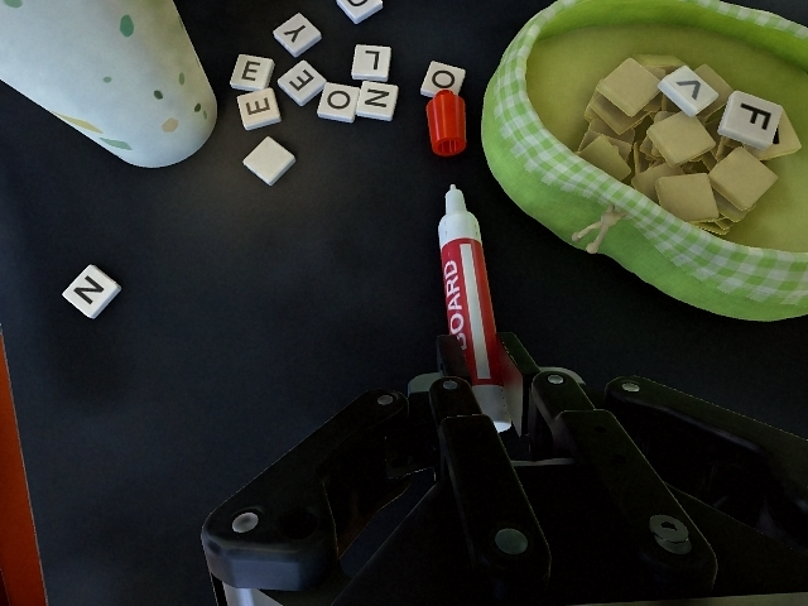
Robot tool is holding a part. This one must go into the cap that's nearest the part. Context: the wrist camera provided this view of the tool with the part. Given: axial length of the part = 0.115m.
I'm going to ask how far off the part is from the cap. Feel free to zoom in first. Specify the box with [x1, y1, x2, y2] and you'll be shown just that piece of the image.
[390, 130, 520, 260]
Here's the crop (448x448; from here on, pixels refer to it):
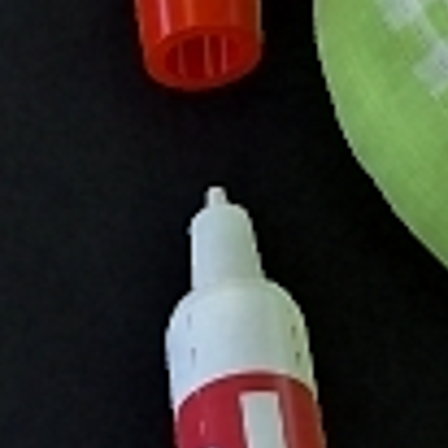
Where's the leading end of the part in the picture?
(215, 190)
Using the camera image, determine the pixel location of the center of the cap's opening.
(203, 58)
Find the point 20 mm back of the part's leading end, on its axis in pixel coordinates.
(230, 303)
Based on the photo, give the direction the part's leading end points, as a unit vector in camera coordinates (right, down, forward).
[-0.05, -0.87, 0.49]
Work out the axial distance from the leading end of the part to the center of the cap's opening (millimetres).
18 mm
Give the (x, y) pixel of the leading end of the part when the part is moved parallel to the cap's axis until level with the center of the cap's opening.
(204, 72)
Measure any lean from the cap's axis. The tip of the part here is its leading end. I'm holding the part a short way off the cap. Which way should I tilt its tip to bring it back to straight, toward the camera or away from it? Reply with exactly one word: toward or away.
toward
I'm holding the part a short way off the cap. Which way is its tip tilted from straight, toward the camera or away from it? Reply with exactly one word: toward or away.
away
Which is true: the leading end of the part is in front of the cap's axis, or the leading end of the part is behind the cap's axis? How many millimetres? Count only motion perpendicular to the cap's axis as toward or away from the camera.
behind, 4 mm
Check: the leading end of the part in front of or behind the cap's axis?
behind
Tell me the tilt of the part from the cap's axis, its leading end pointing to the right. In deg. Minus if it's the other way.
-2
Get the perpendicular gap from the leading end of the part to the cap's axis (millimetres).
4 mm
